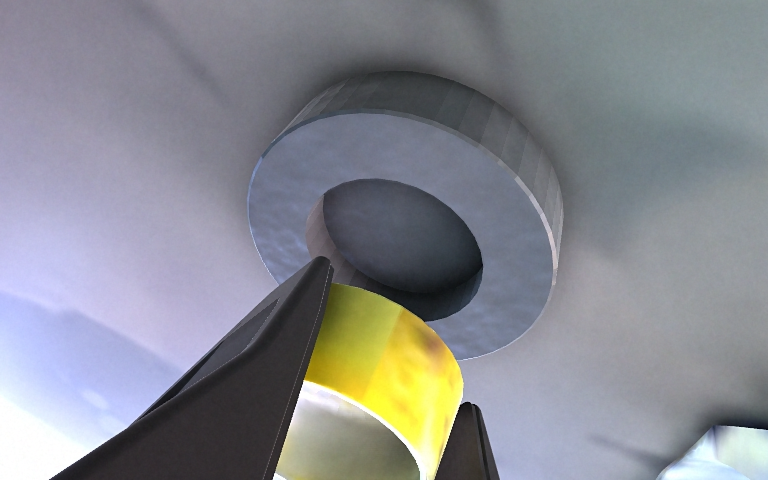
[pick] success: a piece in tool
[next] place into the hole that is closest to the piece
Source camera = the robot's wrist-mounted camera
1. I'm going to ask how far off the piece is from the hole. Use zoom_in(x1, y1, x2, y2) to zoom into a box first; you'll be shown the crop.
zoom_in(220, 50, 650, 480)
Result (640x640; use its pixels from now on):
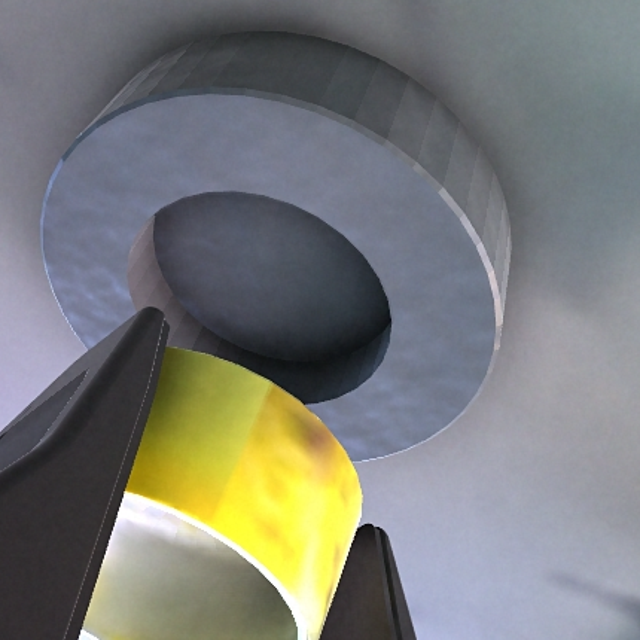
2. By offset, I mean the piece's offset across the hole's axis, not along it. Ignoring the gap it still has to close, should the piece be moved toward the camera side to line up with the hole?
No
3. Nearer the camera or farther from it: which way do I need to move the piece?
Farther from it.
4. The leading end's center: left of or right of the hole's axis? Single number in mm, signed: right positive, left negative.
2.4
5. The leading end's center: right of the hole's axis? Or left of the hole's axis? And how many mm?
2.4 mm right
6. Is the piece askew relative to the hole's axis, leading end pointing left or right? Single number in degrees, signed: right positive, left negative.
0
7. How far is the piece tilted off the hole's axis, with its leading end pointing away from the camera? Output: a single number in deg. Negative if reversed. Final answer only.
-1
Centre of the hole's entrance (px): [254, 308]
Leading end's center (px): [205, 459]
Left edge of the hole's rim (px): [129, 251]
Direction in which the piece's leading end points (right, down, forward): [0.32, -0.63, 0.71]
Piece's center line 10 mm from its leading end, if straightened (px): [174, 528]
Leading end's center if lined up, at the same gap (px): [177, 473]
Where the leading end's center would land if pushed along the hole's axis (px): [278, 291]
